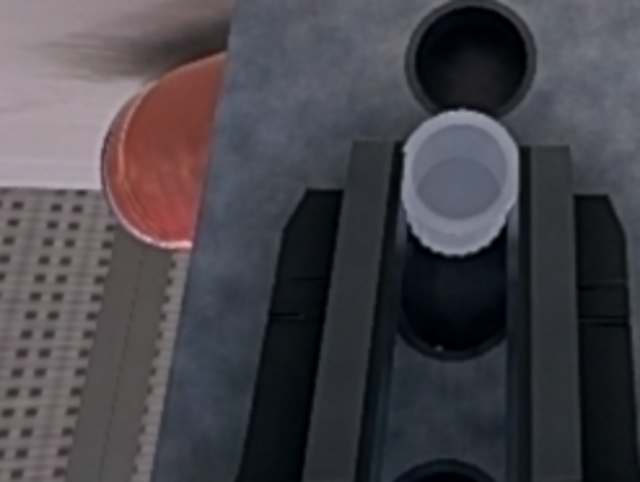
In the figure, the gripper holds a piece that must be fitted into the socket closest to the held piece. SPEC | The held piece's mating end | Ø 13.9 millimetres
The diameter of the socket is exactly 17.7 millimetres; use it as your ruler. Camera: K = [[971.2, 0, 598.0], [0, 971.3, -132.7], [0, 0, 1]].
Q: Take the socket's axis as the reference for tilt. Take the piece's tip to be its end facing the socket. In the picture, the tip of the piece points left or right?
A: left
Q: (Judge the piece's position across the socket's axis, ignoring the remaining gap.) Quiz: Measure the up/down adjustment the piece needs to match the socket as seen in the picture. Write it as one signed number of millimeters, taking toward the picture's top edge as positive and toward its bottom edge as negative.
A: -9.2 mm
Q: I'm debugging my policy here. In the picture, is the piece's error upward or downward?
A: Upward
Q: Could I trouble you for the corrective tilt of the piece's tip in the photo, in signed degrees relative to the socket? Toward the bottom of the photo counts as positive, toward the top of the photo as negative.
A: -6°
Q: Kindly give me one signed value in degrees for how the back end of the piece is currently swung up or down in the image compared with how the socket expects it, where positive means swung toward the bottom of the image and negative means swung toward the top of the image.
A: -6°
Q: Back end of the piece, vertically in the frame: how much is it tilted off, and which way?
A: 6°, up
